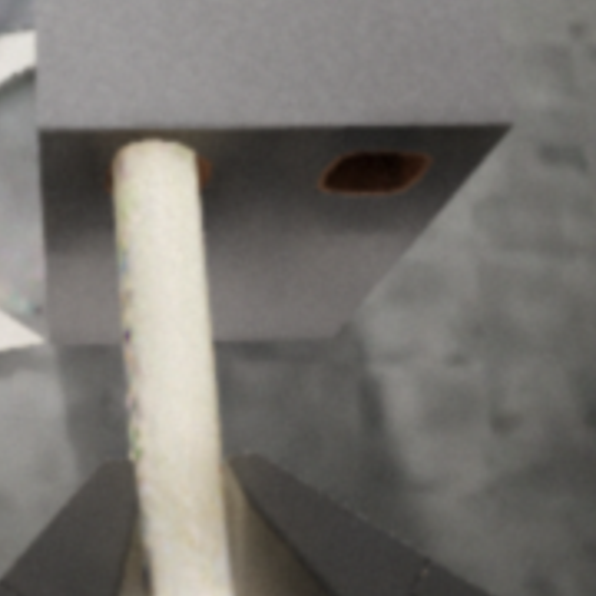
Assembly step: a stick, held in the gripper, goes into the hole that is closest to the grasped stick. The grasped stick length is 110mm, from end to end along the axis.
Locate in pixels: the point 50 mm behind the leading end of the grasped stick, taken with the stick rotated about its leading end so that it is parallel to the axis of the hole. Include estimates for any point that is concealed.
[175, 514]
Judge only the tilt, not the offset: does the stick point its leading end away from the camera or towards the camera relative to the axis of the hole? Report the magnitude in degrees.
0 degrees
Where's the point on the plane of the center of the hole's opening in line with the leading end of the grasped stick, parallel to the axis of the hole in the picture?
[152, 153]
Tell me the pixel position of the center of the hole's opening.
[157, 177]
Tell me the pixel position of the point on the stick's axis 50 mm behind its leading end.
[179, 514]
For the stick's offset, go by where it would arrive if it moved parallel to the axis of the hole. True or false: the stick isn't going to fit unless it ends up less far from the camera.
False
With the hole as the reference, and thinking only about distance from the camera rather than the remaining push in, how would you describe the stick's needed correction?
Further from the camera
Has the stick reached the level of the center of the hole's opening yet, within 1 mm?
Yes
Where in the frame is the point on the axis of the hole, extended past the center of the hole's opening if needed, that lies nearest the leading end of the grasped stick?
[157, 177]
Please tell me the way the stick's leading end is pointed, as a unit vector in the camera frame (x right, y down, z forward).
[-0.05, -0.96, 0.27]
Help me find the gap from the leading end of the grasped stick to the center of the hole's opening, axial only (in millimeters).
0.1 mm
